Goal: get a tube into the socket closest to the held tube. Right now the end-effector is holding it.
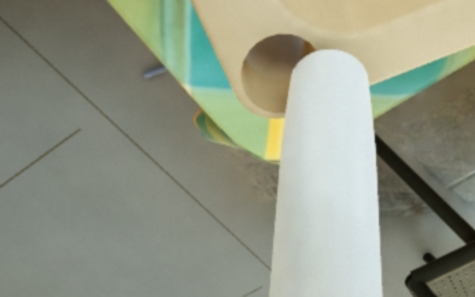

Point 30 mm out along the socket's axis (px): (308, 172)

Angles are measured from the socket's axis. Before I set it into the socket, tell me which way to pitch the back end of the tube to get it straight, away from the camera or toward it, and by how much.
Toward the camera by 5.2°

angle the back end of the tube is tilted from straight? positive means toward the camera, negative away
-5.2°
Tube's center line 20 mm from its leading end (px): (327, 159)
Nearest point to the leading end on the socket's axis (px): (285, 86)
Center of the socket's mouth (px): (281, 75)
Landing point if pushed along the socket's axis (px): (325, 71)

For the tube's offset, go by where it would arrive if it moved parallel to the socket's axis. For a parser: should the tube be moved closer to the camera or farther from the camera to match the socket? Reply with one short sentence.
It should be moved closer to the camera.

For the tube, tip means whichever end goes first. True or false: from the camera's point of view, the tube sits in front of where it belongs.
False
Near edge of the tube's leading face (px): (319, 48)
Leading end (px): (329, 82)

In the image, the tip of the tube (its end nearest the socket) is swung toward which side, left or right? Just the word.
right

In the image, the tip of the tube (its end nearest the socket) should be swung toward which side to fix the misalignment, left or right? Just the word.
left
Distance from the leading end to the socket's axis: 0.87 cm
